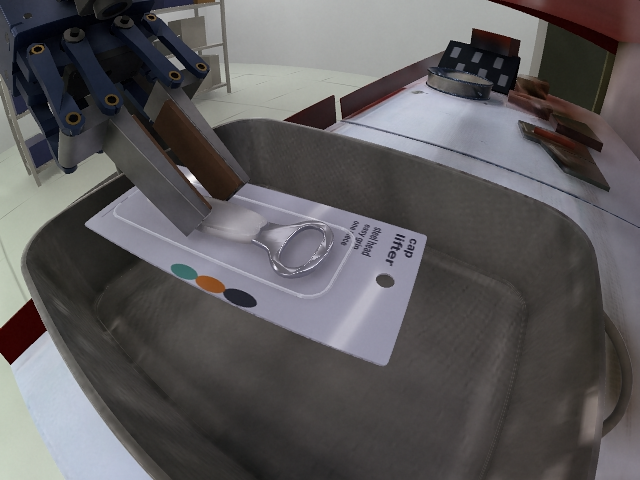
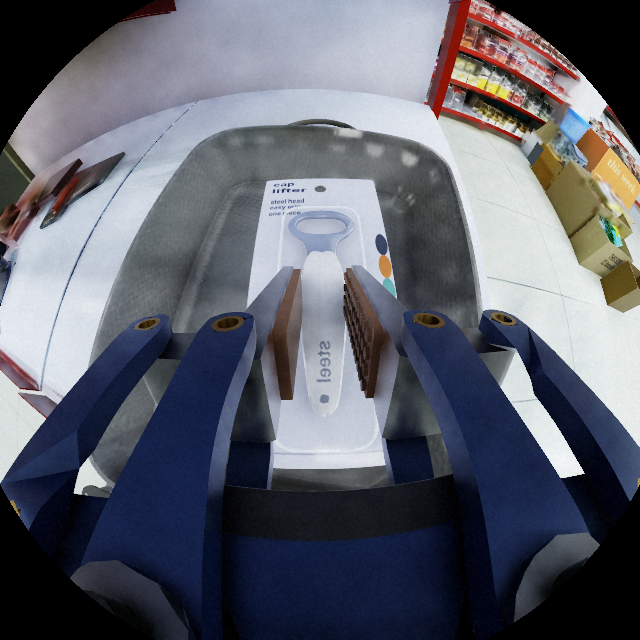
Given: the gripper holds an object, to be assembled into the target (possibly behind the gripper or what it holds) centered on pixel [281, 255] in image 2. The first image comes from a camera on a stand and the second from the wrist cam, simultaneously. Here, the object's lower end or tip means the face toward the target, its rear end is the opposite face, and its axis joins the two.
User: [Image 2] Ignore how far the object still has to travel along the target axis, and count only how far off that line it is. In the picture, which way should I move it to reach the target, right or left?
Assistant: left
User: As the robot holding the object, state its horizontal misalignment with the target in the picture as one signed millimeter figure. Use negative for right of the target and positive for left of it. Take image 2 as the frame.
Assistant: -18.3 mm
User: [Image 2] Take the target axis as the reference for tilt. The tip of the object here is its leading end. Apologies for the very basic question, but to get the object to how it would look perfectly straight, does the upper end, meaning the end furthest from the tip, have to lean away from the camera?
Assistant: No
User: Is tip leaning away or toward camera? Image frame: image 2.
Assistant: toward
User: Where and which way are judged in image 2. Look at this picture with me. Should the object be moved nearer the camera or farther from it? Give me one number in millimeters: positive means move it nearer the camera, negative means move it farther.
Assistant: -26.6 mm
